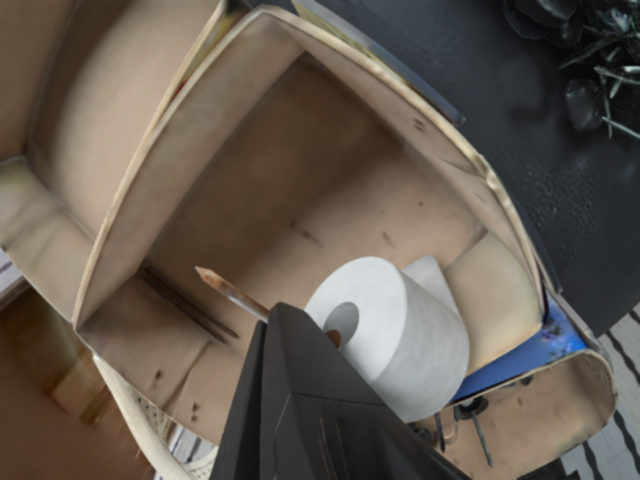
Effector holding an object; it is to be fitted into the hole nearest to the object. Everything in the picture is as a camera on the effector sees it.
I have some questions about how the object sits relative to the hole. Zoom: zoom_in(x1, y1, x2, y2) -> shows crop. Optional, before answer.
zoom_in(120, 190, 400, 470)
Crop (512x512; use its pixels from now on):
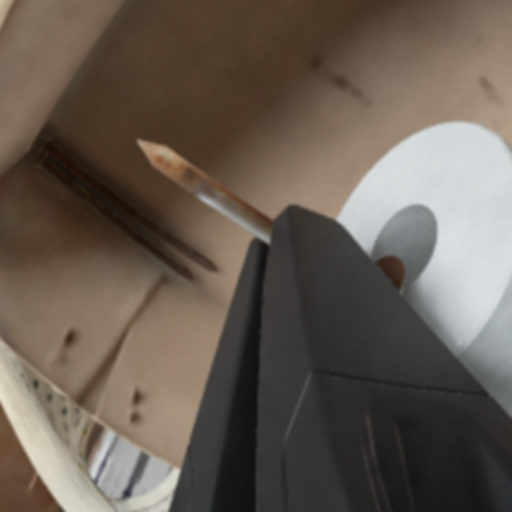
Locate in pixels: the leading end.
(379, 299)
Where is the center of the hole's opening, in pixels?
(401, 247)
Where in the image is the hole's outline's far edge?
(376, 237)
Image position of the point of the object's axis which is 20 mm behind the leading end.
(277, 237)
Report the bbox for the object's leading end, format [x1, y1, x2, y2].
[350, 260, 410, 340]
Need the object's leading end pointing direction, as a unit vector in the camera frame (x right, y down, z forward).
[0.77, 0.59, 0.24]
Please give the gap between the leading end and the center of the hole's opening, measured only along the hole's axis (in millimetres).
2.9 mm
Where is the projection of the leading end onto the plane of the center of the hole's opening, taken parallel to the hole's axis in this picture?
(392, 305)
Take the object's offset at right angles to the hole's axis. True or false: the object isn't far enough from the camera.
True
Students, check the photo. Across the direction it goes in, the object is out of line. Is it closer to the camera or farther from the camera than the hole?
Closer
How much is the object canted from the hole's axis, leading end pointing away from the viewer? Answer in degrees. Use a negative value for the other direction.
-10
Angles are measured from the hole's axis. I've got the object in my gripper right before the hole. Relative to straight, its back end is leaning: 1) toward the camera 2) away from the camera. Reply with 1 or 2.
2
